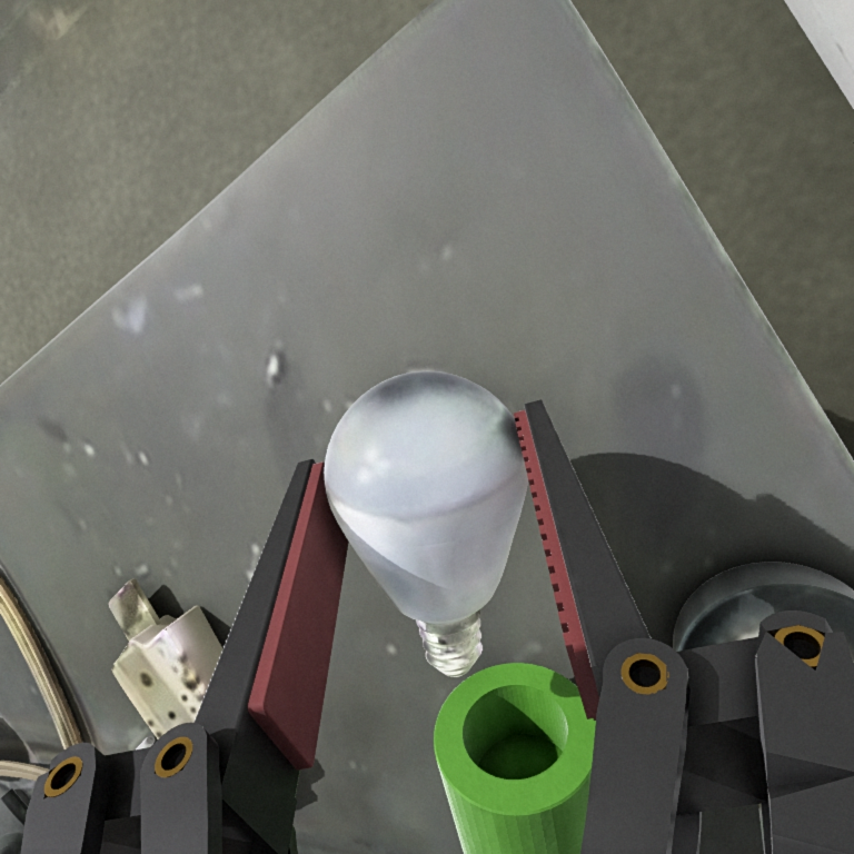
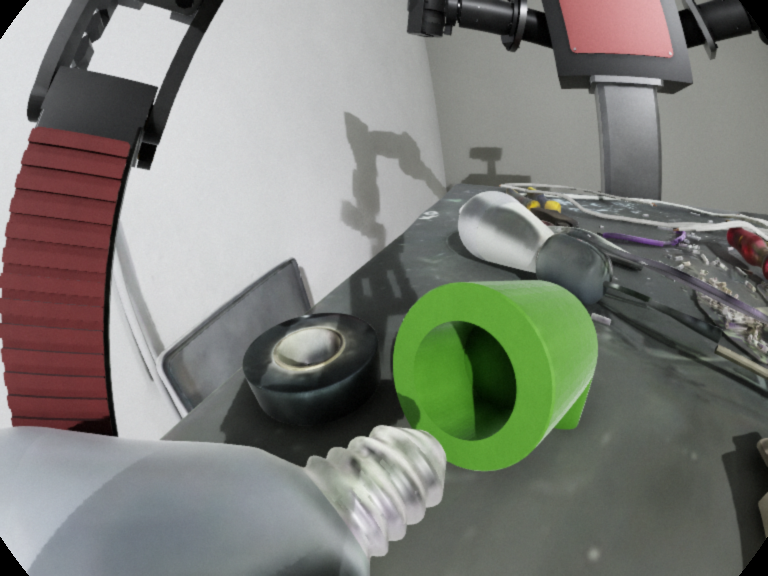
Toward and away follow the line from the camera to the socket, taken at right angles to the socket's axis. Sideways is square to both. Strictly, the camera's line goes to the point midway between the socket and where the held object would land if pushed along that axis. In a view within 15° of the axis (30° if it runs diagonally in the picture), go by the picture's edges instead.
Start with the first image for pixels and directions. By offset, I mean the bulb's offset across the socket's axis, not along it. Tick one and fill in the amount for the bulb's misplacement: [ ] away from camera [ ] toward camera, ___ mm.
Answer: Away from camera, 3 mm

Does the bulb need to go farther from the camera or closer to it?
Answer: Closer to the camera, by 3 mm.

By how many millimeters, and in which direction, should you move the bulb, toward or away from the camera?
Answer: 3 mm toward the camera

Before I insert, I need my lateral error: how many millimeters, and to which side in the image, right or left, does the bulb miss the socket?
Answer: 13 mm, left

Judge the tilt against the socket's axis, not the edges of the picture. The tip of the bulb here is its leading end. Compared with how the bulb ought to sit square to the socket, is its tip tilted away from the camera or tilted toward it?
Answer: Toward it

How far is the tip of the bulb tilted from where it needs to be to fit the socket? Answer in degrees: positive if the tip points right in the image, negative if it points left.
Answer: -3°

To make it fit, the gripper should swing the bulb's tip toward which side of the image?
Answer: Right

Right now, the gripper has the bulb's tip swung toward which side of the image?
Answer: Left
